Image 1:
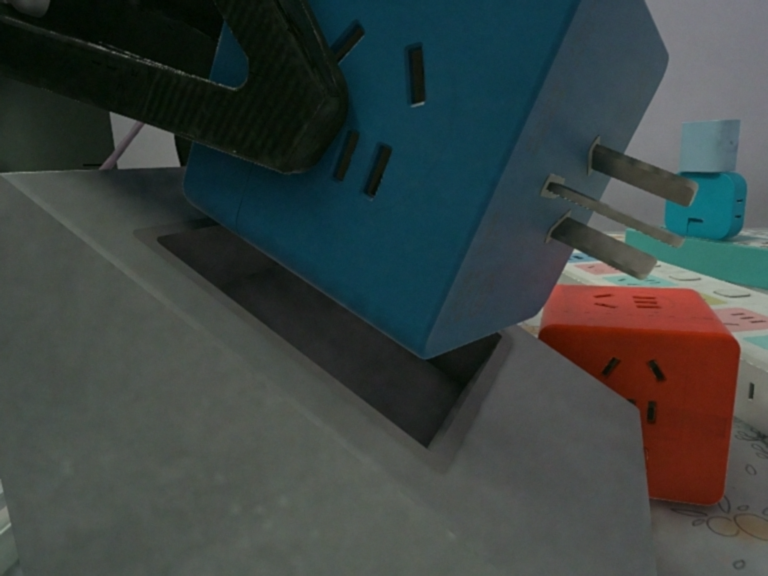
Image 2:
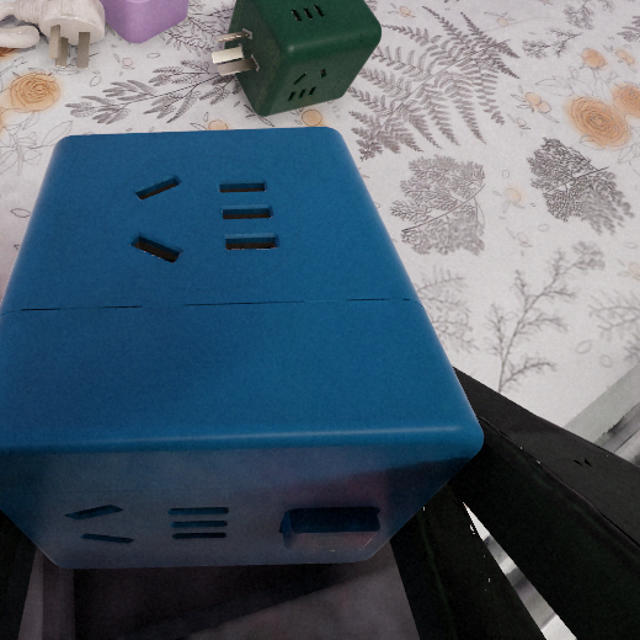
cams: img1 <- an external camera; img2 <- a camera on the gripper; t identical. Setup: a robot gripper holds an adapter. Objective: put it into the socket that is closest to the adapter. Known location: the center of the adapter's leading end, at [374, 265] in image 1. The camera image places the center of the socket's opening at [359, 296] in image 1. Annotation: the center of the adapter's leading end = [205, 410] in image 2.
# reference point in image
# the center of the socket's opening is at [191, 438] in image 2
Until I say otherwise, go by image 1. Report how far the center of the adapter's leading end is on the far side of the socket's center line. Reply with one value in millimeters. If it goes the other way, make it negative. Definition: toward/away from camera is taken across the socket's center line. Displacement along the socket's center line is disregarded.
-4

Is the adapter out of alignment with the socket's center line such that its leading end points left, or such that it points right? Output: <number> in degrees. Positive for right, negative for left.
8

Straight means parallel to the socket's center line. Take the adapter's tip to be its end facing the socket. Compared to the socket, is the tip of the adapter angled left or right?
Right.

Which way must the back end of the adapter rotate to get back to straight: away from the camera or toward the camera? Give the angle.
Toward the camera, 4°

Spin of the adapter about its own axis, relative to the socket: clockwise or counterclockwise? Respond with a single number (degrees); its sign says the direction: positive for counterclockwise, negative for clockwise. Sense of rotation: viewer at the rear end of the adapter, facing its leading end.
-13

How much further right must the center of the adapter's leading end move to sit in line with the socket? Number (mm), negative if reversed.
1
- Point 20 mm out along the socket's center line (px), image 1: [403, 221]
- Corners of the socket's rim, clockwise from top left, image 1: [151, 237], [317, 206], [502, 336], [433, 454]
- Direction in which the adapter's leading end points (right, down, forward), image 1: [-0.36, 0.88, 0.32]
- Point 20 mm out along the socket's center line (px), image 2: [189, 387]
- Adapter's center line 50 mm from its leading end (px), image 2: [204, 275]
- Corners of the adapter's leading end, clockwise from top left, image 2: [101, 309], [299, 303], [361, 564], [64, 571]
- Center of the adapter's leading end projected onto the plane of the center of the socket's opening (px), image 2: [205, 433]
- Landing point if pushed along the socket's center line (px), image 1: [354, 300]

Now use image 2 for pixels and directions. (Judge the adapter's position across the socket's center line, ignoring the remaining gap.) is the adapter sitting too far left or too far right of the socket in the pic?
too far right
